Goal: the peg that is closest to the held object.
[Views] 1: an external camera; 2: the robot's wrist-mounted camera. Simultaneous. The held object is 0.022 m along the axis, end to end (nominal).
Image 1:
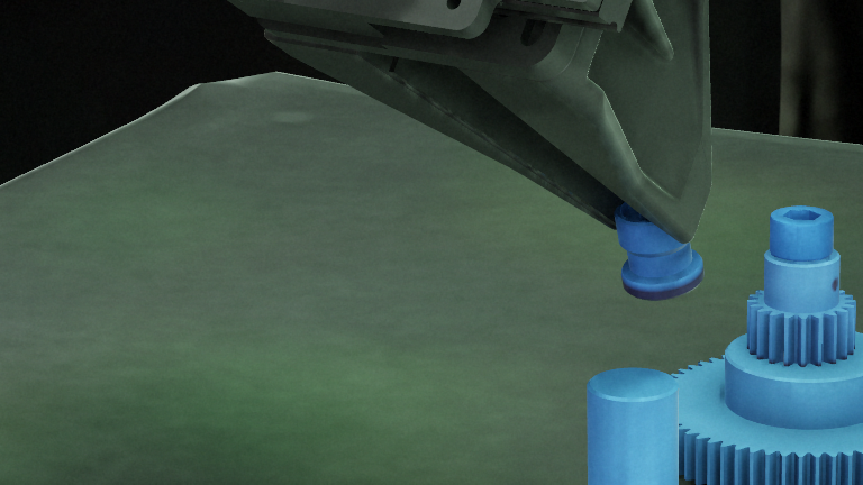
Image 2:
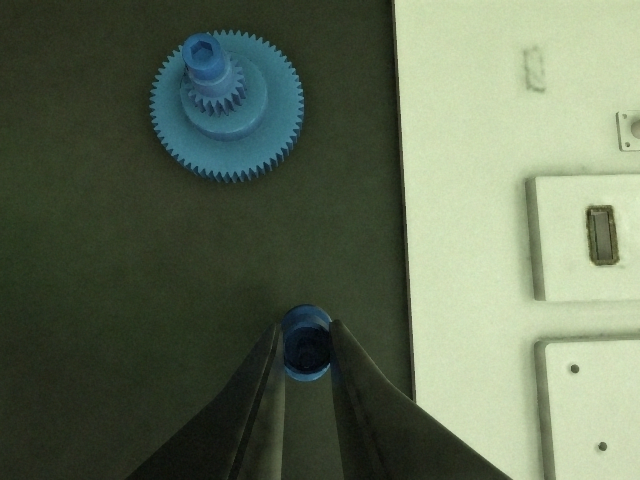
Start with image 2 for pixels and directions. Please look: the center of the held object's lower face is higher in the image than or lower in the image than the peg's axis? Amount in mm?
8.7 mm higher
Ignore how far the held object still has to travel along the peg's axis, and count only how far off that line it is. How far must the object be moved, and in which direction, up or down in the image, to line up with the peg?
8.7 mm down
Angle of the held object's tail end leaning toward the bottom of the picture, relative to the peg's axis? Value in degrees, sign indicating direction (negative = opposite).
13
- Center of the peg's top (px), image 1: (632, 382)
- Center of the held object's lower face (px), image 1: (664, 281)
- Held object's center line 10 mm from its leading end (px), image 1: (655, 230)
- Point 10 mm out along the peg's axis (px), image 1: (632, 328)
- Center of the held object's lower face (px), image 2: (306, 329)
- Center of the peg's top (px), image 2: (305, 354)
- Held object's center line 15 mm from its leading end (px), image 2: (306, 349)
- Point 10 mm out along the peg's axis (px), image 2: (306, 359)
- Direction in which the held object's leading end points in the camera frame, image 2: [-0.03, -0.12, 0.99]
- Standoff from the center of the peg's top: 16.4 mm
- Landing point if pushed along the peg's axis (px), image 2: (305, 325)
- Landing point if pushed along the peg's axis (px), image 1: (664, 369)
